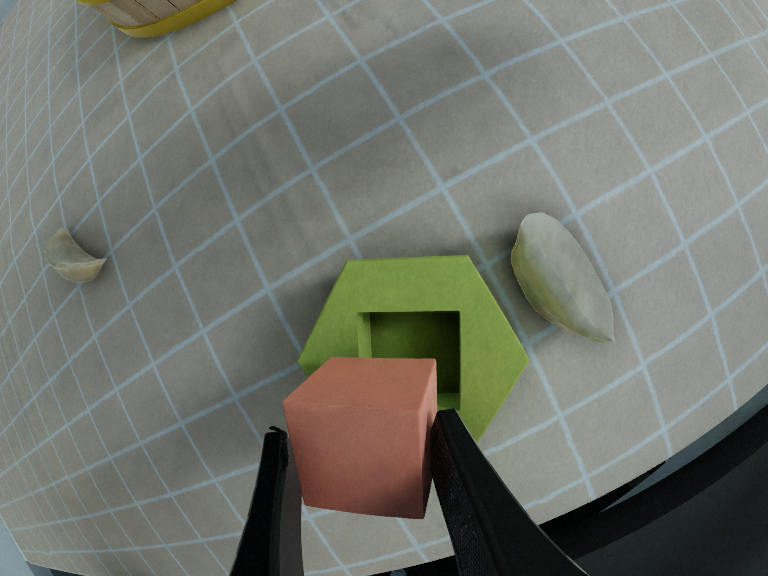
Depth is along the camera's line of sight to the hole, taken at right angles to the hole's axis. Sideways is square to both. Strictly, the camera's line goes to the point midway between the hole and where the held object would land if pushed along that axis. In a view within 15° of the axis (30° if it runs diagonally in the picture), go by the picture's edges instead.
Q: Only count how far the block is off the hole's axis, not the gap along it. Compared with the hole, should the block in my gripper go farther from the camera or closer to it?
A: It should go closer to the camera.

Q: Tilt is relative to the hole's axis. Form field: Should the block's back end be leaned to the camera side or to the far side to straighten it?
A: The back end should be leaned 8° to the camera side.

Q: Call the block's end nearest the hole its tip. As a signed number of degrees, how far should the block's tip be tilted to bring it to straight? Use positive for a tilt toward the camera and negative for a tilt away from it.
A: -8°
